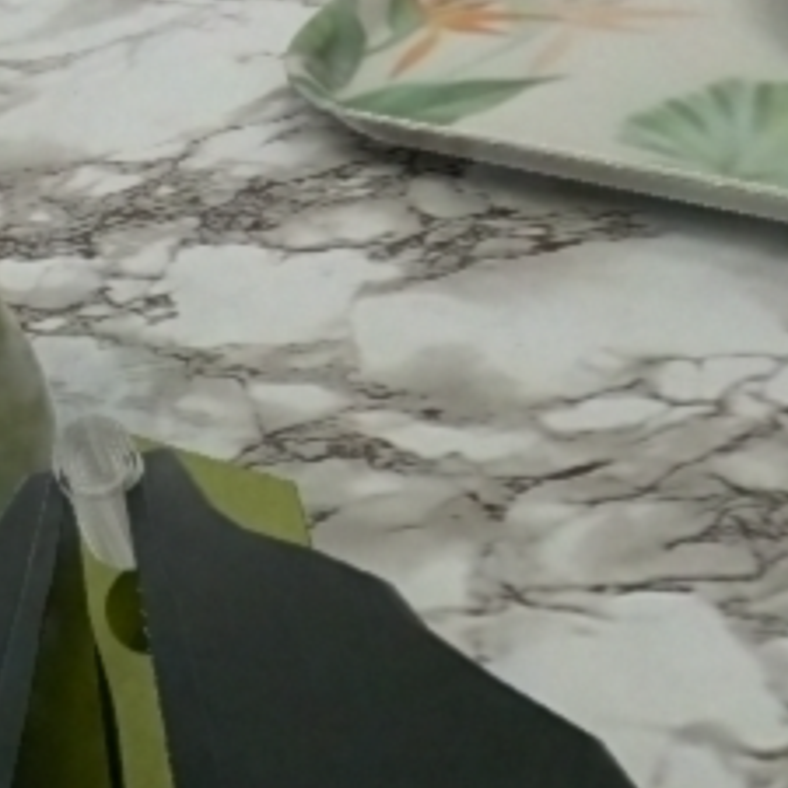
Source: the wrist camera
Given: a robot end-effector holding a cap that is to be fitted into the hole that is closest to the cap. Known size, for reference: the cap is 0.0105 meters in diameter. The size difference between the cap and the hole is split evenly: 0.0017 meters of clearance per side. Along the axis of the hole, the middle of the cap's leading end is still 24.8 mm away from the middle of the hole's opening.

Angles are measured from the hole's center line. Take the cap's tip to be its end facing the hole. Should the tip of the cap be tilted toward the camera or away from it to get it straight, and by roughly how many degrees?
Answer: Toward the camera, 13°

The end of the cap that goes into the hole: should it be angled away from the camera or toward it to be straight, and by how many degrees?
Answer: Toward the camera, 13°

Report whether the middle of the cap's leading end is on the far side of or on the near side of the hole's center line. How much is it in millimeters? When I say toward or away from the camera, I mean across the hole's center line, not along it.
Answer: 2 mm to the far side

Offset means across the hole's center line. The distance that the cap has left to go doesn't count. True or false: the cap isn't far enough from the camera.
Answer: False

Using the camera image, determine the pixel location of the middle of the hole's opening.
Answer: x=150, y=606

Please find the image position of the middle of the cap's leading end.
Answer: x=124, y=528

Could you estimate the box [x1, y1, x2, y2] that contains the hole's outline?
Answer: [105, 561, 196, 654]

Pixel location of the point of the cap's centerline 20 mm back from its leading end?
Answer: x=111, y=498

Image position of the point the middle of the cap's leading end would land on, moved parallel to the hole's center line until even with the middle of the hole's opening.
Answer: x=145, y=596
